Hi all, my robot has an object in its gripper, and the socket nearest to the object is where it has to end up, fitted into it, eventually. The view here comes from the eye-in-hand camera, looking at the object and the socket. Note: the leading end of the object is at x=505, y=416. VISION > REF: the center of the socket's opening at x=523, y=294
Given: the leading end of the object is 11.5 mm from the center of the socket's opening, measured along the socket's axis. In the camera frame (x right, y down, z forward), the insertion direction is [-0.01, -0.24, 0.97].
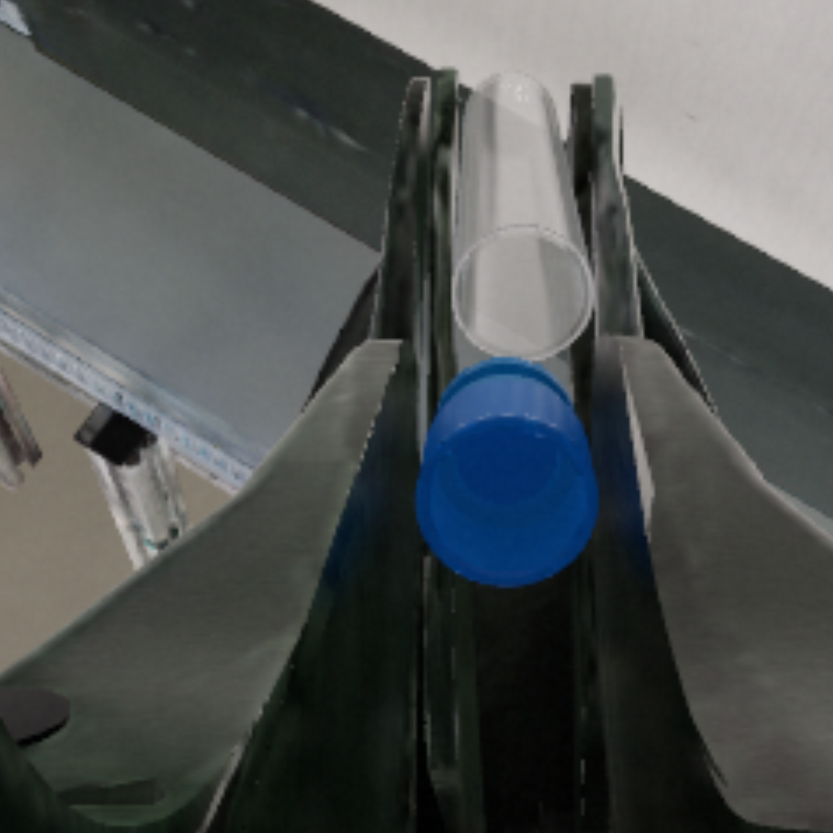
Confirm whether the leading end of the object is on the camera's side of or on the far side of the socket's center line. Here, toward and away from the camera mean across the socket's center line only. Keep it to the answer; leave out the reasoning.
Far side
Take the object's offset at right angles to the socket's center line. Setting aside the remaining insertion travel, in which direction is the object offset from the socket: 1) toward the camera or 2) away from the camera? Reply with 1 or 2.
2
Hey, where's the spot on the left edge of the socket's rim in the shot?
x=455, y=297
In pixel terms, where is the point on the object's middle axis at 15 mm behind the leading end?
x=506, y=493
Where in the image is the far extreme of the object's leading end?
x=509, y=480
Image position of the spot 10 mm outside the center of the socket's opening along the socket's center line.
x=525, y=332
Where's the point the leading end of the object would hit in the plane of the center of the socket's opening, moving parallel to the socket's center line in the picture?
x=503, y=366
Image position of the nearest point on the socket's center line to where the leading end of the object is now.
x=526, y=338
